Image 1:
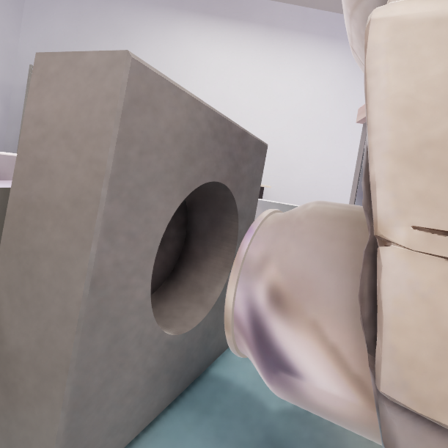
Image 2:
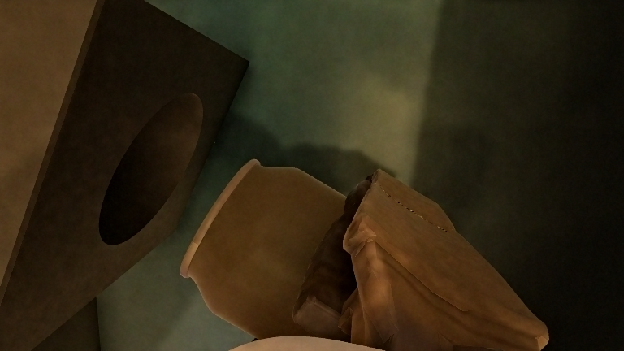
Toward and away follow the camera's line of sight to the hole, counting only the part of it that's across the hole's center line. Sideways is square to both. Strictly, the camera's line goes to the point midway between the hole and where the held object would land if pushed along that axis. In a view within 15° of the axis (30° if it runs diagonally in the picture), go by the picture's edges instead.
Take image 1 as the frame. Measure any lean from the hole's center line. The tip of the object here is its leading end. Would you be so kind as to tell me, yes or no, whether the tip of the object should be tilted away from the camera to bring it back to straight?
No
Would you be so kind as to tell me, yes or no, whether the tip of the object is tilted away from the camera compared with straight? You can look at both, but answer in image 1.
Yes
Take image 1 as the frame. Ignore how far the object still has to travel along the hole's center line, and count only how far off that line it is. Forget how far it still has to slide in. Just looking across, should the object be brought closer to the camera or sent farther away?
farther away
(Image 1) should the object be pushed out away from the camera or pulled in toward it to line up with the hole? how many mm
pushed out away from the camera, 6.0 mm
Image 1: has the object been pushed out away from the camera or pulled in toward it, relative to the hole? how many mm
pulled in toward the camera, 6.0 mm
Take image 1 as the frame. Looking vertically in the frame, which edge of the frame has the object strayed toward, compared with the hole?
The bottom edge
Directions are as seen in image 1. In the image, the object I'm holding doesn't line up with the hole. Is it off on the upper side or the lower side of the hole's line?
lower
